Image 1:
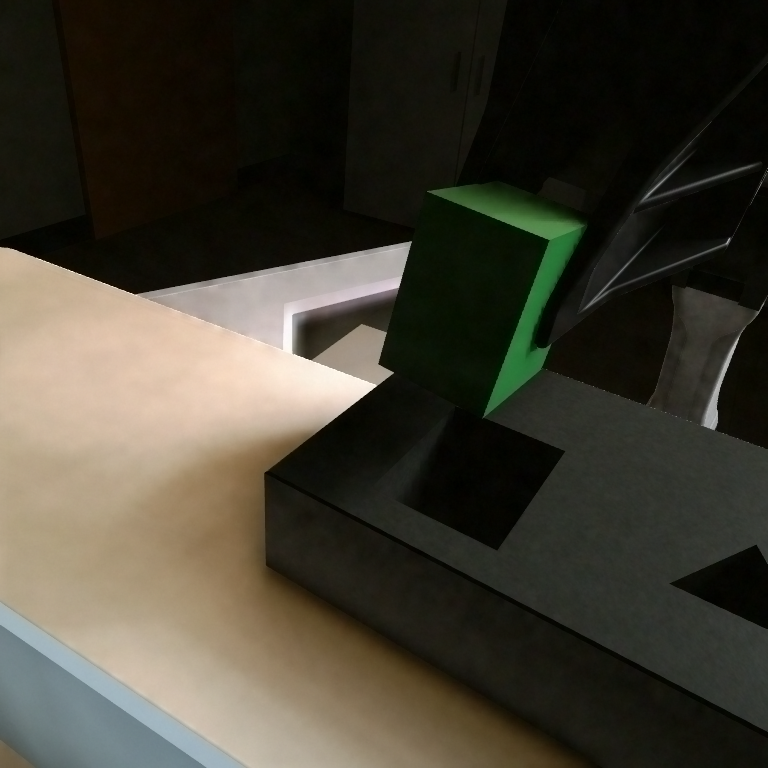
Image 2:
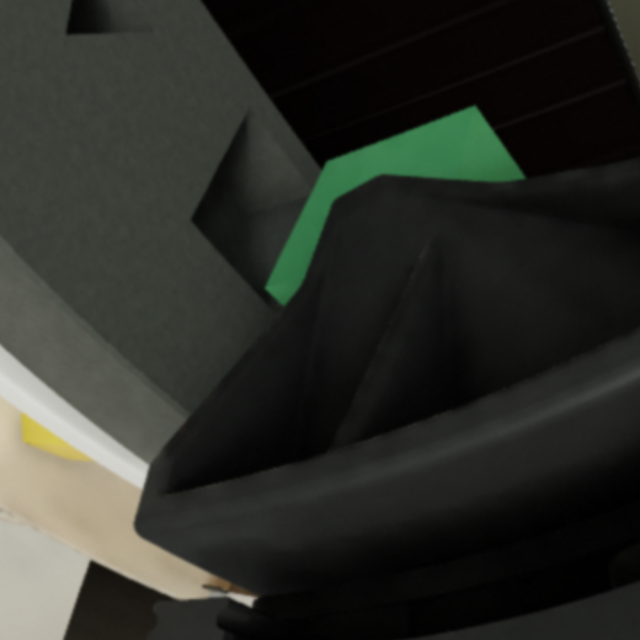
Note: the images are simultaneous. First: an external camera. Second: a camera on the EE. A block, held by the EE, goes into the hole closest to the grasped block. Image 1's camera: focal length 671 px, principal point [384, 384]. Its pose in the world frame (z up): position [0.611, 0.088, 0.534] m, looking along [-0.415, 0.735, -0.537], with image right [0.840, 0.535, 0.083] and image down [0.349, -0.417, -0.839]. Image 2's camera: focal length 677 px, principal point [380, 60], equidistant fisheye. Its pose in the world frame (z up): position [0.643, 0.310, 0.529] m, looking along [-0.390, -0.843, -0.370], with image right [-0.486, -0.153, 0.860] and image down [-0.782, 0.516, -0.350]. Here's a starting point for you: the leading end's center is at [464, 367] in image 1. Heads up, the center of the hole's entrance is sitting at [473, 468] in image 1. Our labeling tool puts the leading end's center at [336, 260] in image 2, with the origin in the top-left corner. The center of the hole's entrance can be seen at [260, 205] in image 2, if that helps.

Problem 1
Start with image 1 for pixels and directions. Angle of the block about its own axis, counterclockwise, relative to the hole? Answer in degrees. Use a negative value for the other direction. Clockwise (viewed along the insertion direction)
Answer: -0.6
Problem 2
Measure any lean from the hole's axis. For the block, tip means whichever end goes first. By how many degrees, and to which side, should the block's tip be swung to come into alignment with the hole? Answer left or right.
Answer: 8.2 degrees, right
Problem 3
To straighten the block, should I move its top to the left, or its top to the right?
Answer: Top to the left
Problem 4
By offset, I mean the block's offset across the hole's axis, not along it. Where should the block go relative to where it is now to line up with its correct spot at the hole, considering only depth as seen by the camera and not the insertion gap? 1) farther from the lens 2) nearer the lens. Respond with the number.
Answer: 2
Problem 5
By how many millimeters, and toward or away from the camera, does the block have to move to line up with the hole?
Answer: 15.4 mm toward the camera.
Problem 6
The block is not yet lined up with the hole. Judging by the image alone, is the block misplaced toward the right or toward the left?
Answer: Toward the left
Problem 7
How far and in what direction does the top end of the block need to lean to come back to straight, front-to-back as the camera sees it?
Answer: 5.1° toward the camera
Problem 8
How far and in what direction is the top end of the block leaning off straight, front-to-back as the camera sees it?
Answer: 5.1° away from the camera
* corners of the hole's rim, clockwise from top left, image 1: [370, 487], [455, 406], [565, 451], [497, 550]
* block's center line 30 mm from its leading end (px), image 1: [506, 246]
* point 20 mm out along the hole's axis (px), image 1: [488, 395]
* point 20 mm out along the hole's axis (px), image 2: [332, 182]
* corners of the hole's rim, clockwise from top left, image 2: [249, 106], [314, 193], [274, 312], [190, 220]
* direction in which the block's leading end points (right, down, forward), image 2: [-0.78, 0.36, 0.52]
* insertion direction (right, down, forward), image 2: [-0.86, 0.35, 0.37]
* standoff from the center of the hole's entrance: 17.0 mm
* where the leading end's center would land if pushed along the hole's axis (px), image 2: [273, 275]
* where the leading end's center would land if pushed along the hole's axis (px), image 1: [454, 425]
